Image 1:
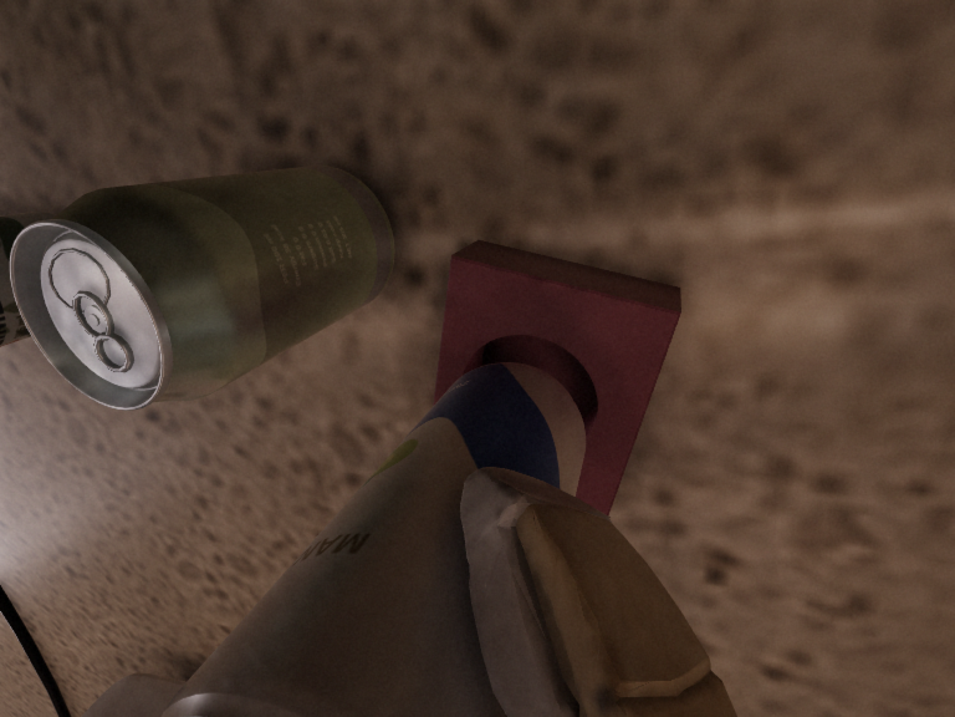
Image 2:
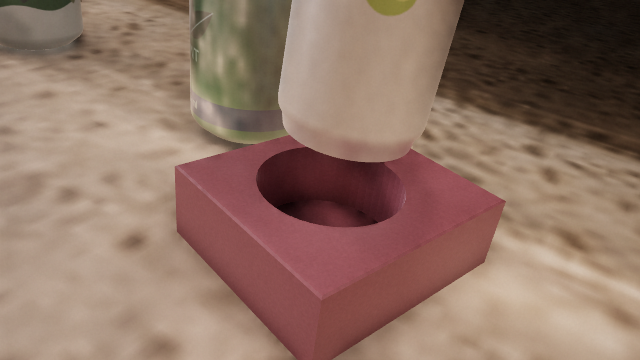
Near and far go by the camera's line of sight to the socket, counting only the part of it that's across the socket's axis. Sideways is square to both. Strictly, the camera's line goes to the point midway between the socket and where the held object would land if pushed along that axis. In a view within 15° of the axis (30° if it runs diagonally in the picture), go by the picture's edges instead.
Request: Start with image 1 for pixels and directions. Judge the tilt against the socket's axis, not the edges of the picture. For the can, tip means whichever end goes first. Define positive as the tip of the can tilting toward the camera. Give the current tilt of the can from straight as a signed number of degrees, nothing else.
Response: -4.0

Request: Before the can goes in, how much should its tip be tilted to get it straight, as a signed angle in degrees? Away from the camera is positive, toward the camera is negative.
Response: -4.0°

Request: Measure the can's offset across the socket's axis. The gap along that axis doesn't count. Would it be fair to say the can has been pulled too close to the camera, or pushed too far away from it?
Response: pulled

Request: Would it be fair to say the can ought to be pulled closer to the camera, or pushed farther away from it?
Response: pushed
